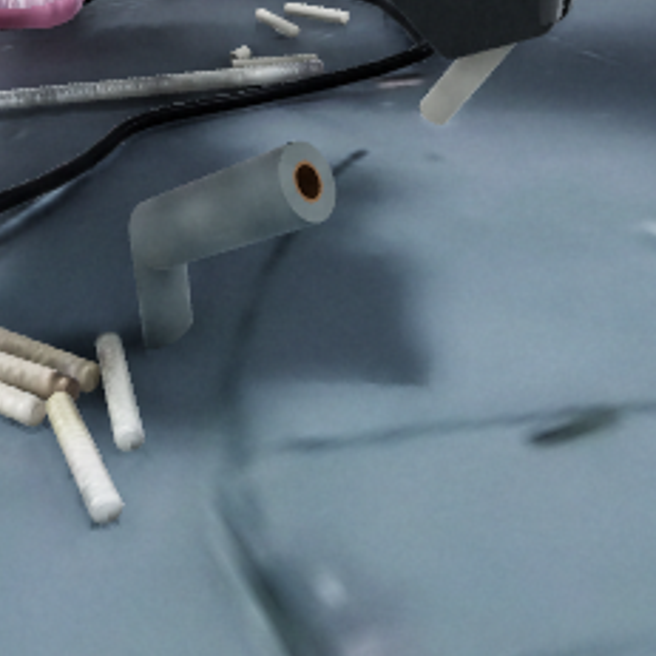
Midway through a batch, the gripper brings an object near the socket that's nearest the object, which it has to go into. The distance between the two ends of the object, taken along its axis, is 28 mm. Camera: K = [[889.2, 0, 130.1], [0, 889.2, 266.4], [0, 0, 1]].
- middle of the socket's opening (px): (308, 181)
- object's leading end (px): (431, 114)
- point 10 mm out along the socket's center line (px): (359, 163)

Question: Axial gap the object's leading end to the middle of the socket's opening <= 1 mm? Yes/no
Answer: no
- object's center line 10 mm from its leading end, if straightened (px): (498, 90)
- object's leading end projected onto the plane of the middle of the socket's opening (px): (307, 161)

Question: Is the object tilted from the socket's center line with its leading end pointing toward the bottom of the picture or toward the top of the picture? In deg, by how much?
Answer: down, 27°

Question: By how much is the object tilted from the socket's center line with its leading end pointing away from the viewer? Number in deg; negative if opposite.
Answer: 4
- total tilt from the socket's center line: 27°
